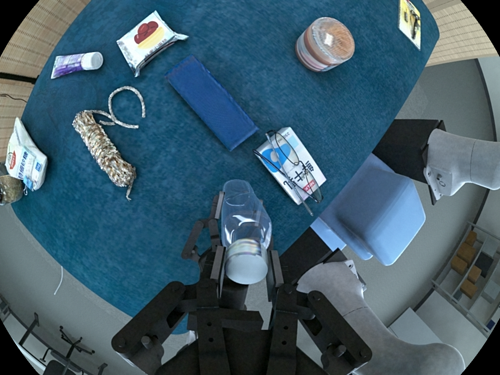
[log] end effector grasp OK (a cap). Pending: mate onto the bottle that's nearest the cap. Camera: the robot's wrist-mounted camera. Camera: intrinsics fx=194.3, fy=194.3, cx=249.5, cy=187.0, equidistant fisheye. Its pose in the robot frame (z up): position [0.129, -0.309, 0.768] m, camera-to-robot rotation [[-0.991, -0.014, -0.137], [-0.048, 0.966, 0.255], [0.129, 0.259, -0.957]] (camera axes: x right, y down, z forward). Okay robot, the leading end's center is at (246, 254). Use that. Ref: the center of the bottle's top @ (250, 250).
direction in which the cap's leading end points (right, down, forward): [-0.01, -0.37, 0.93]
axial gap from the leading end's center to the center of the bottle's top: 6 mm

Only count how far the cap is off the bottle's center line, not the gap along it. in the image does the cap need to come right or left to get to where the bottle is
right

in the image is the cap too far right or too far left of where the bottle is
too far left
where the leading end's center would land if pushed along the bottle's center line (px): (245, 251)
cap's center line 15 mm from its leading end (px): (246, 267)

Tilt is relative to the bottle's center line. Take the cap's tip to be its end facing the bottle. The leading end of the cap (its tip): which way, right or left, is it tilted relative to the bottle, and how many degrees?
Right, 8°

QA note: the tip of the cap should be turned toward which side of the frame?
Left

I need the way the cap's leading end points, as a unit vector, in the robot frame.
[-0.11, -0.12, -0.99]

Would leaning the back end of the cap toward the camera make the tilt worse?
No

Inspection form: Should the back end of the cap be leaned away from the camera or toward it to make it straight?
The back end should be leaned 5° toward the camera.
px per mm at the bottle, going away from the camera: 1.0
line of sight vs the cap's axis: 42 degrees
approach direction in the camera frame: [-0.13, -0.26, 0.96]

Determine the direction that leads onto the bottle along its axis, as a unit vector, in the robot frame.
[0.00, 0.00, -1.00]
